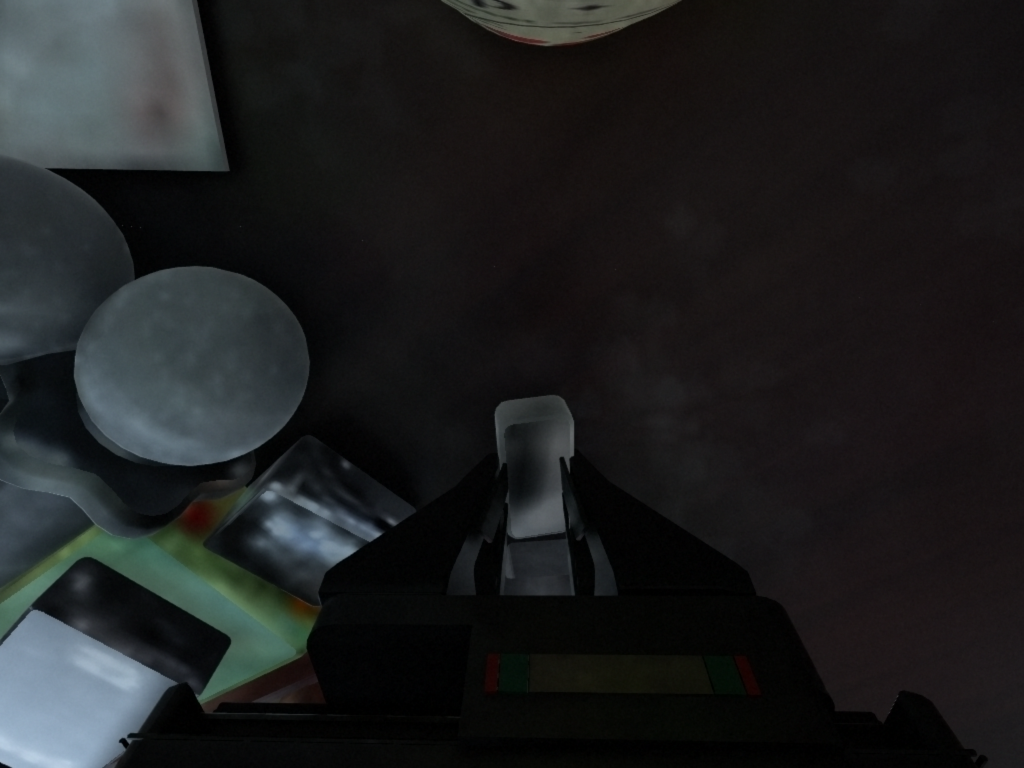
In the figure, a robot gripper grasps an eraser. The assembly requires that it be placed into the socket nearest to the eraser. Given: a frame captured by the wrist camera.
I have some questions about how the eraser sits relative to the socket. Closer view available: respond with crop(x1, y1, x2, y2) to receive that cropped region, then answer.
crop(410, 370, 660, 620)
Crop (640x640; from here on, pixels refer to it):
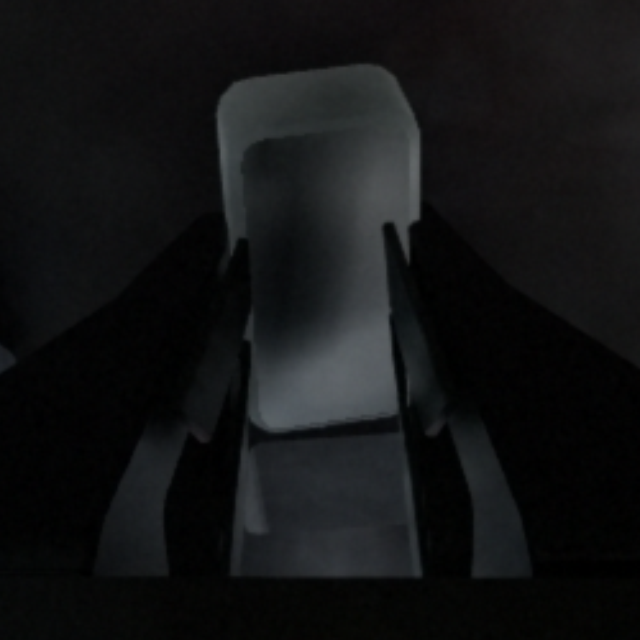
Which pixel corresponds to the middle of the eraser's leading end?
(326, 393)
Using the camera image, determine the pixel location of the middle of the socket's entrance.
(337, 481)
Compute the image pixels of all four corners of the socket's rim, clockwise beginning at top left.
(249, 443), (425, 430), (434, 522), (243, 534)
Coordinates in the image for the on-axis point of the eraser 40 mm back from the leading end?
(312, 112)
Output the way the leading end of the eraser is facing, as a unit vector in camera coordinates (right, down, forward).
[0.06, 0.90, 0.43]
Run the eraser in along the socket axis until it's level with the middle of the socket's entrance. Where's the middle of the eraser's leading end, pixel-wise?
(339, 481)
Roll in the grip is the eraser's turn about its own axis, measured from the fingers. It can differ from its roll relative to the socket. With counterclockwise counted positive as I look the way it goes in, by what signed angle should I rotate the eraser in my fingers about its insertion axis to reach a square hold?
-10.1°
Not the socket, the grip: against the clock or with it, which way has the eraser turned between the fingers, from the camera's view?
against
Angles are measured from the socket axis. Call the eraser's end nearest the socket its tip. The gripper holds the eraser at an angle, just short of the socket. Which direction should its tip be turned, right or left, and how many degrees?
Right, 4.2 degrees
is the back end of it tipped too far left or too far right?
right
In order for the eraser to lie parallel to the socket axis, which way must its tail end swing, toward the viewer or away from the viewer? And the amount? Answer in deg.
toward, 0.5°
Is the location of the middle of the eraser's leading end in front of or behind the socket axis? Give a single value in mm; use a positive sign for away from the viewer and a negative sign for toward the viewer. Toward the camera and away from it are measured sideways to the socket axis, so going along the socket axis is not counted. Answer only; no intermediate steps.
-0.2
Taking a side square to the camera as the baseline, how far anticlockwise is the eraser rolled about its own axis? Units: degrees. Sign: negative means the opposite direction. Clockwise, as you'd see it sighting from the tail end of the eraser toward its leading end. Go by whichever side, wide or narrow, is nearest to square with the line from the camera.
8.3
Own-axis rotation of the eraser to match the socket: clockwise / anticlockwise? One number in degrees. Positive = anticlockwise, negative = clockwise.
-9.9
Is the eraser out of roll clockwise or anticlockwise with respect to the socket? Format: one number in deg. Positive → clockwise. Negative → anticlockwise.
-9.9
